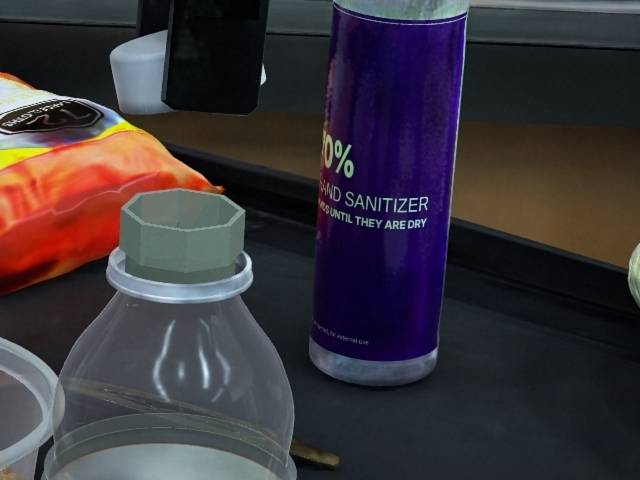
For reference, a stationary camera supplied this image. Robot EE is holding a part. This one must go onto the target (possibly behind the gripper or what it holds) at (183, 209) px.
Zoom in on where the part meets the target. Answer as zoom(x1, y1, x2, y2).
zoom(30, 30, 300, 300)
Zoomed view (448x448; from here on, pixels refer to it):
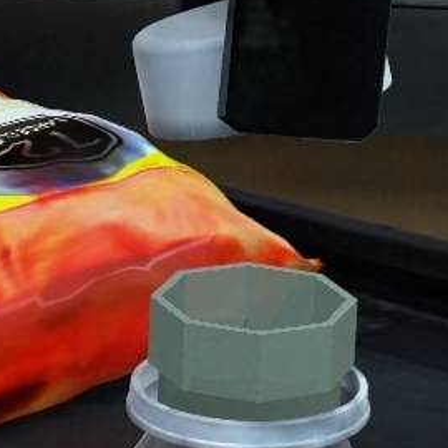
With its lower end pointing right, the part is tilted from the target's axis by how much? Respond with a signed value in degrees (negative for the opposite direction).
15
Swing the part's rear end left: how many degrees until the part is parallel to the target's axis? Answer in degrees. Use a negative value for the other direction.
-15
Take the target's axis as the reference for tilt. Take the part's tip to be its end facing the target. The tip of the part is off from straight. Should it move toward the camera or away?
away
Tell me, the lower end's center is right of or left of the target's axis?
Right
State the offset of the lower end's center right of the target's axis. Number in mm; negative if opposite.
1.1
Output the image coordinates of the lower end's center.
(270, 107)
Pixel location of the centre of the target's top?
(254, 297)
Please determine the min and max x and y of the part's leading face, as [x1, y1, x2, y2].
[149, 73, 392, 142]
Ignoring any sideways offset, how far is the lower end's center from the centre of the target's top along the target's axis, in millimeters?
27.7 mm
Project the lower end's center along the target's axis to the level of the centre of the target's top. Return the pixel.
(262, 294)
